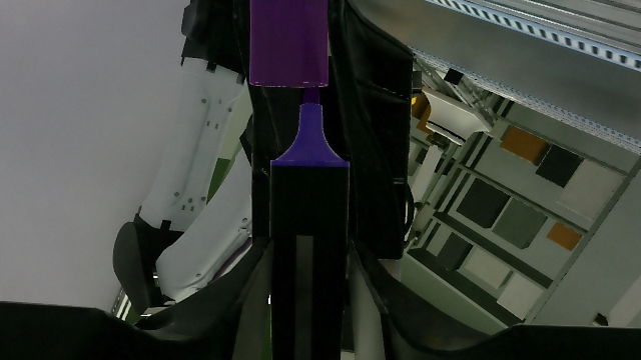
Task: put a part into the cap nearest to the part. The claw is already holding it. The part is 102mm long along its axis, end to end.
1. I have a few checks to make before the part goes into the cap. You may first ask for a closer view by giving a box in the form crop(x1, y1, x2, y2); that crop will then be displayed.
crop(160, 10, 380, 230)
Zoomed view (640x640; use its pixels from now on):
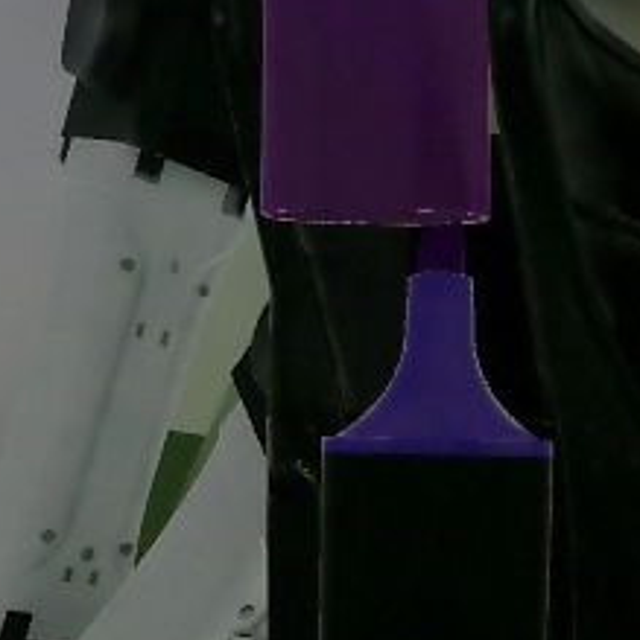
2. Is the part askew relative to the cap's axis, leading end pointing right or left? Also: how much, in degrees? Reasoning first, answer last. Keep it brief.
Leading end at (443,221)
30 mm back along its center line: (437,473)
If it were straight, that would be at (439,472)
The difference has a component of 2.3 px left
At about 8.31 px/mm, that's 2.3 / 8.31 = 0.3 mm
Its back end leans asin(0.3 / 30) = 1° that way, so its leading end points right
=> Right, 1°
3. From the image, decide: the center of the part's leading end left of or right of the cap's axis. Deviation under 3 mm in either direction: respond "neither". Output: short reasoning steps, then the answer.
Leading end at (443,221), cap at (375,217)
Gap along the axis ≈ 0.3 mm
Pushed straight in, it lands at (443,219)
Its miss has a component of 67.3 px right
Scale that way ≈ 8.47 px/mm
Offset = 67.3 / 8.47 = 7.9 mm
=> Right
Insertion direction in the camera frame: [0.02, -0.99, -0.12]
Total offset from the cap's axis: 7.9 mm
